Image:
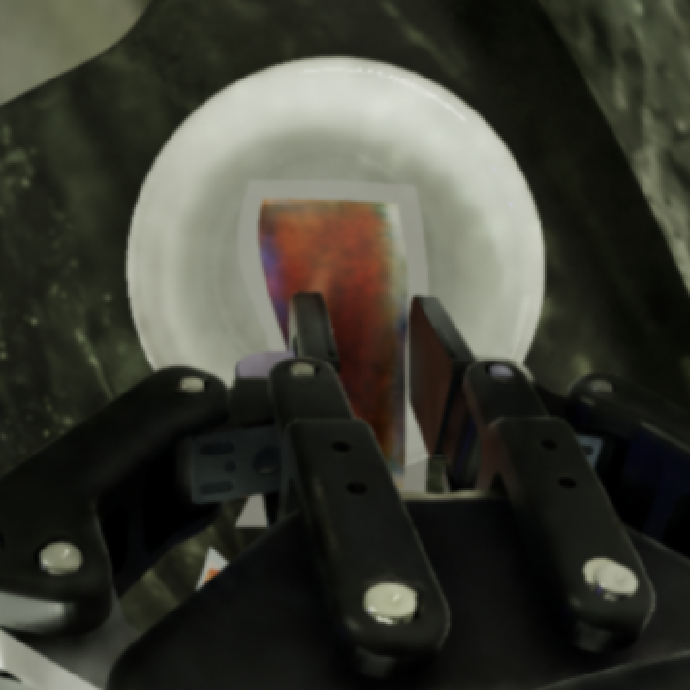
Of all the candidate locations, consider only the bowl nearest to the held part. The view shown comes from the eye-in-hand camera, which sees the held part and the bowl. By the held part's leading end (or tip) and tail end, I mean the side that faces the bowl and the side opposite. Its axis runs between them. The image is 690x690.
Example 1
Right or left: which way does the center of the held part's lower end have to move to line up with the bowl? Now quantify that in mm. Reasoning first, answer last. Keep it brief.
Leading end at (325,358), bowl at (344,263)
Gap along the axis ≈ 27.0 mm
Pushed straight in, it lands at (313,353)
Its miss has a component of 31.1 px left
Scale that way ≈ 3.67 px/mm
Offset = 31.1 / 3.67 = 8.5 mm
So: Right, 8.5 mm
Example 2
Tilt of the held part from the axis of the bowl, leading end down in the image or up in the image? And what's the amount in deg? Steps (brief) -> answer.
Leading end at (325,358)
10 mm back along its center line: (330,346)
If it were straight, that would be at (330,361)
The difference has a component of 15.1 px up in the image
At about 4.53 px/mm, that's 15.1 / 4.53 = 3.3 mm
Its tail end leans asin(3.3 / 10) = 19° that way, so its leading end points down in the image
So: Down, 19°
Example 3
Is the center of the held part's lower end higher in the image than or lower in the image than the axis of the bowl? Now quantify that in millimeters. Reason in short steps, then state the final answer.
Leading end at (325,358), bowl at (344,263)
Gap along the axis ≈ 27.0 mm
Pushed straight in, it lands at (313,353)
Its miss has a component of 89.7 px down in the image
Scale that way ≈ 3.69 px/mm
Offset = 89.7 / 3.69 = 24.3 mm
So: Lower, 24.3 mm
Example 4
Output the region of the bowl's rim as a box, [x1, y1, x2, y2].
[135, 64, 537, 469]
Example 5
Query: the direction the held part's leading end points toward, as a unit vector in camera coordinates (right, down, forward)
[-0.02, 0.47, 0.88]
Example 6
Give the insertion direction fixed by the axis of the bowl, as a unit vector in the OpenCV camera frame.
[0.00, 0.14, 0.99]
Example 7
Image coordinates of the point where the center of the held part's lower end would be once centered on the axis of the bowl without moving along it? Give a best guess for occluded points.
(360,254)
